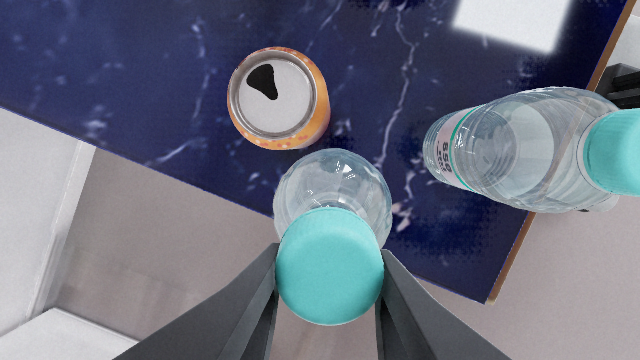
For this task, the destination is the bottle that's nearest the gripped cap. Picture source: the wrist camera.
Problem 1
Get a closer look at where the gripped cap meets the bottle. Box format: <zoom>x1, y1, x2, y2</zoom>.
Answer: <zoom>230, 120, 440, 330</zoom>
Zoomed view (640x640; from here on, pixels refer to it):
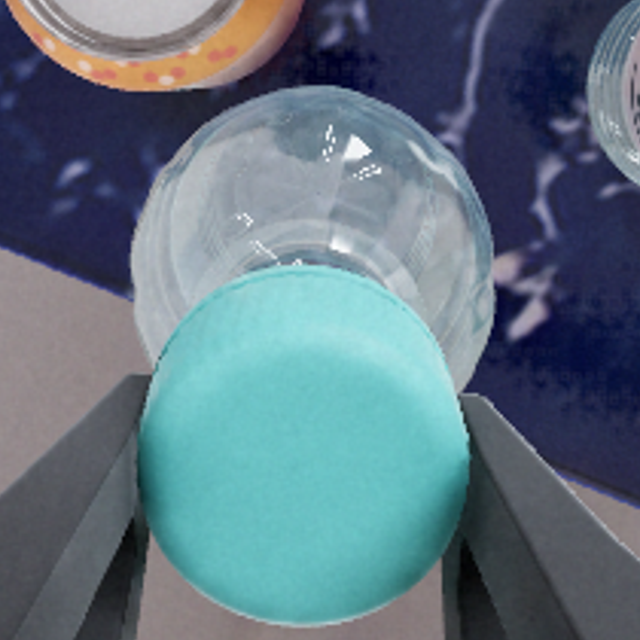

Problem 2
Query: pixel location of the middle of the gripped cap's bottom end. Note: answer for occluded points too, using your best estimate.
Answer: [301, 409]

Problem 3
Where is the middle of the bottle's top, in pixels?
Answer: [306, 341]

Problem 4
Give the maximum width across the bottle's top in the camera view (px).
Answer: 247

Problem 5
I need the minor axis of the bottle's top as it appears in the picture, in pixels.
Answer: 238

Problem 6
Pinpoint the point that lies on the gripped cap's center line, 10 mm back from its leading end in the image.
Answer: [301, 451]

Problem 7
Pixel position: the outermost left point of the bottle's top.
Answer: [183, 340]

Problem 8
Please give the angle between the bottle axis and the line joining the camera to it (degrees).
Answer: 14

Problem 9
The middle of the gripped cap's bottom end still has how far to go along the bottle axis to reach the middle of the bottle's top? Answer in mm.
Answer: Unclear when looking along the axis: roughly 22 to 38 mm. A look from the side would help.

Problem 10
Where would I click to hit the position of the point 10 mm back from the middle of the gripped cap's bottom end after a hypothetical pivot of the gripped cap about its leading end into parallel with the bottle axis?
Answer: [298, 440]

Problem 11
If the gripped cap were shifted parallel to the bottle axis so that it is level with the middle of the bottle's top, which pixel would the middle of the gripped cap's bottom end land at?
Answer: [306, 342]

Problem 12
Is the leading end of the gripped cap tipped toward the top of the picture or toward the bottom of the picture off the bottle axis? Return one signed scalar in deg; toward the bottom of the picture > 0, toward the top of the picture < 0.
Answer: -7

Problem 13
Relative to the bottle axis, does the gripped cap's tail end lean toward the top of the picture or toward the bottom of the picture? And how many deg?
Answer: 7° down

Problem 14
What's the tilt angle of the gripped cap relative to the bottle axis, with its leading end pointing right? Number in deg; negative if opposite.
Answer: -2

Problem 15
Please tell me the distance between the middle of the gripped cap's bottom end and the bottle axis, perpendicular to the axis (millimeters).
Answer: 0.0
